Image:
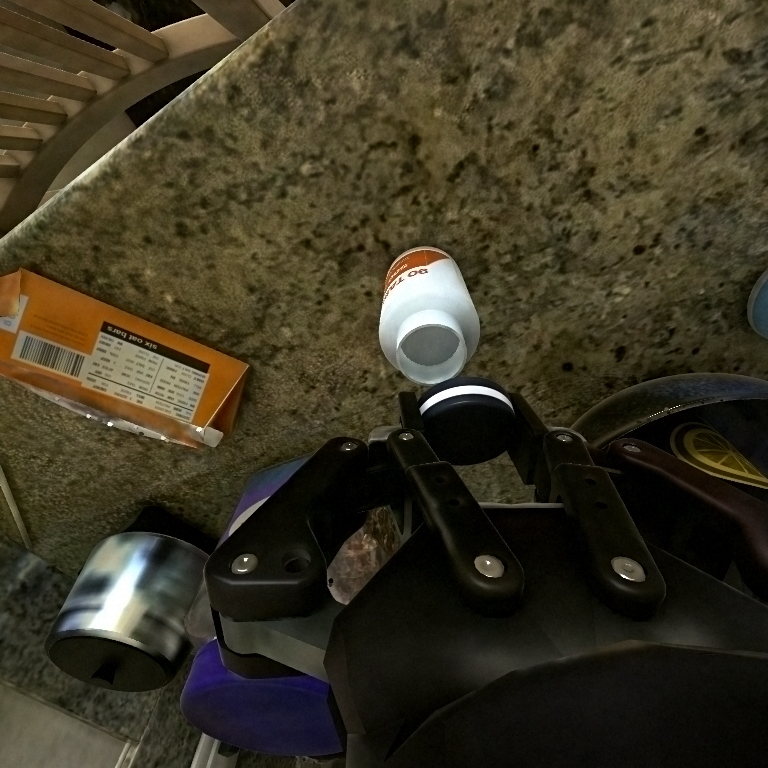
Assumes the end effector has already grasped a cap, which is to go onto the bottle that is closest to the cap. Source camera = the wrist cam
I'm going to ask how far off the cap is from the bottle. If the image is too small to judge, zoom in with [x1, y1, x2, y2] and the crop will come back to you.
[350, 290, 550, 490]
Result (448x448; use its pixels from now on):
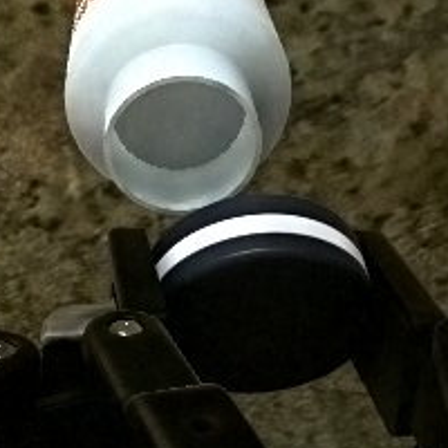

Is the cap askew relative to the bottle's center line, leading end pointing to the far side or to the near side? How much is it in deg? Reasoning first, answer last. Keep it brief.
If it were straight, the cap would be seen about 36° from end-on
It's seen about 49° from end-on
Its tail end leans 49 - 36 = 13° to the far side, so its leading end points to the near side
Answer: near side, 13°

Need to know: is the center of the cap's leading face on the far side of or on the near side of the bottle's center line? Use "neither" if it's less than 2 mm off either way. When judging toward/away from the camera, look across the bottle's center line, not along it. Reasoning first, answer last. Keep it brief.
Leading end at (250, 270), bottle at (182, 148)
Gap along the axis ≈ 22.8 mm
Pushed straight on, it lands at (237, 206)
Its miss has a component of 66.0 px to the far side
Scale that way ≈ 4.22 px/mm
Offset = 66.0 / 4.22 = 15.6 mm
Answer: far side

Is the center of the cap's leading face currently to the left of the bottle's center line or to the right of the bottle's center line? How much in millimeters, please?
right, 9.2 mm

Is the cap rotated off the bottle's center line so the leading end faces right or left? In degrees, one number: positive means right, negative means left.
0

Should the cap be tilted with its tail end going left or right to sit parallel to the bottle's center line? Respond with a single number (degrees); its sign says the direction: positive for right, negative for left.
0

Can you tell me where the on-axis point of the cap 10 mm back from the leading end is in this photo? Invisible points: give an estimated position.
(258, 311)

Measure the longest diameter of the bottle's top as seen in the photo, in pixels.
157 px

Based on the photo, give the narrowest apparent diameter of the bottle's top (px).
136 px

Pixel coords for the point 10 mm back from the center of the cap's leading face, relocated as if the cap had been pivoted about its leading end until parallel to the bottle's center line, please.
(257, 303)

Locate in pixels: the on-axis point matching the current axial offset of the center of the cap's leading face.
(189, 208)
